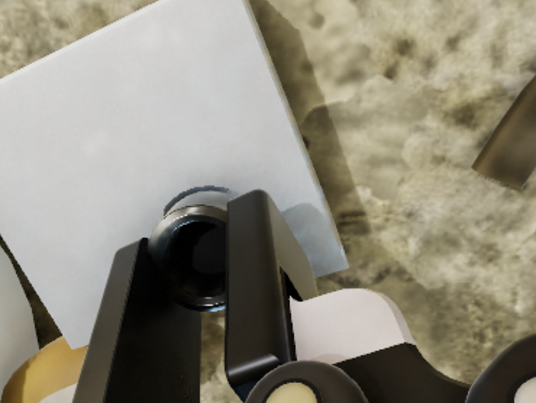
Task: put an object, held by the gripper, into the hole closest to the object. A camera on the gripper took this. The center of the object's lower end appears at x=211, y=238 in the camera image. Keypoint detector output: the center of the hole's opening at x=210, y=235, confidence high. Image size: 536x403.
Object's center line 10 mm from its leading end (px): x=201, y=256
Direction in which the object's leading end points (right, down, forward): [0.21, -0.18, 0.96]
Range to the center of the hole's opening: 10.3 cm
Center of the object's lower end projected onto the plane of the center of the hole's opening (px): x=215, y=218
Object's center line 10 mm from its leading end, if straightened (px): x=205, y=265
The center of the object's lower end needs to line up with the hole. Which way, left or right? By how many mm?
0.3 mm left
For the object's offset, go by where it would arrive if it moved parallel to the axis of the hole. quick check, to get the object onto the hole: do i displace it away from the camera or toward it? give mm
away from the camera, 4.4 mm
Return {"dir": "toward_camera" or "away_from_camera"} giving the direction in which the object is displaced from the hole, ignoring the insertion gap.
{"dir": "toward_camera"}
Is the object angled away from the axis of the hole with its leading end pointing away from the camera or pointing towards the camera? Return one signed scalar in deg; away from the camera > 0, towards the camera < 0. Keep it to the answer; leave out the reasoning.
8
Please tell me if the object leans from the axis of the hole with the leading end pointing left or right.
Right
